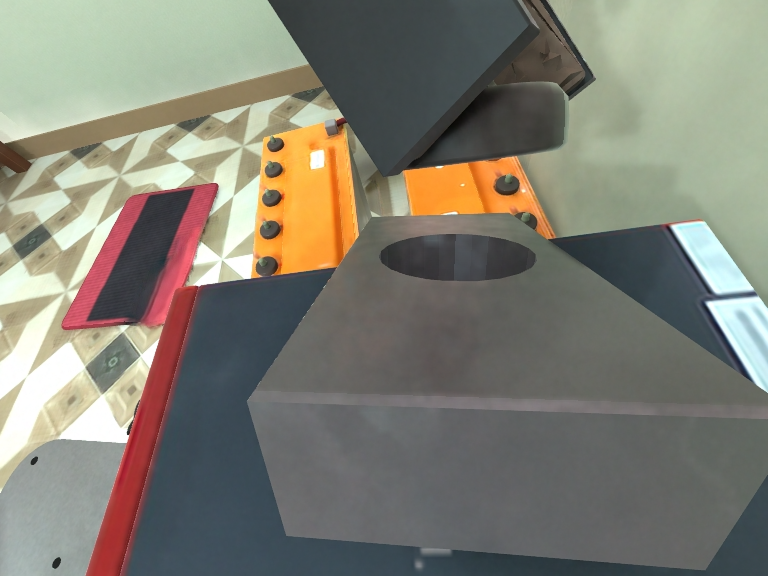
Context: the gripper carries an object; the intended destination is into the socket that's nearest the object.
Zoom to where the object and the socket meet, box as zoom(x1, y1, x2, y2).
zoom(320, 10, 710, 400)
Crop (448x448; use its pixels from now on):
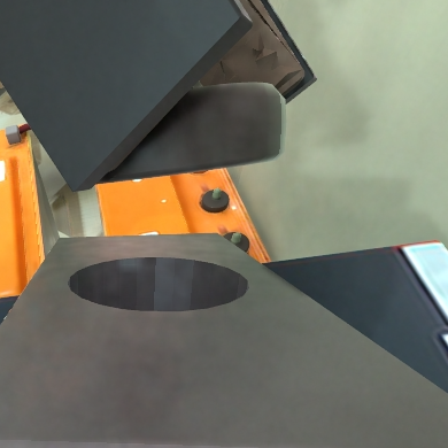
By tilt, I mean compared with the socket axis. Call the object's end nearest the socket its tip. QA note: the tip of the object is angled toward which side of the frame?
Right
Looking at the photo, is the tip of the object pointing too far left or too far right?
It's pointing too far right.
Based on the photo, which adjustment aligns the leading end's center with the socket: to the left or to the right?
left
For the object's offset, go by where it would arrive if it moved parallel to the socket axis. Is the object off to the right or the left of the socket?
It's off to the right.
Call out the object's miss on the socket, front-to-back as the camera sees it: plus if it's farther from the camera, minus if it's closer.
-2 mm
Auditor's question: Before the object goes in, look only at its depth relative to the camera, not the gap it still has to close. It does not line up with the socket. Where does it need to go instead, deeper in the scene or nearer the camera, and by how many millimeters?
Deeper in the scene, 2 mm
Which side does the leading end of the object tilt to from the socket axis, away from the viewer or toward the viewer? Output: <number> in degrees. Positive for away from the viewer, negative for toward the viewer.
-1
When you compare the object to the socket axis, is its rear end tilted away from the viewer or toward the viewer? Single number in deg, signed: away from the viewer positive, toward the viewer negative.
1
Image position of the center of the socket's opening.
(154, 278)
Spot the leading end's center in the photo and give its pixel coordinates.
(170, 173)
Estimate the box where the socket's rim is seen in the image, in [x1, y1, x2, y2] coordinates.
[67, 257, 249, 311]
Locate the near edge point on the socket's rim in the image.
(150, 311)
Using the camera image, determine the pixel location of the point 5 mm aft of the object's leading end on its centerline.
(170, 143)
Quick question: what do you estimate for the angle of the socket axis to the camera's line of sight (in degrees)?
73
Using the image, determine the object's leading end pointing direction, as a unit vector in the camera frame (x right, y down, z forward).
[0.13, 0.92, 0.36]
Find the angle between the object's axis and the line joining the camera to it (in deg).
89
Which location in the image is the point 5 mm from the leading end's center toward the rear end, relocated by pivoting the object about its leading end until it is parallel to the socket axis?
(172, 143)
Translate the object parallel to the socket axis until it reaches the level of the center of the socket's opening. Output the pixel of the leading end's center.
(165, 281)
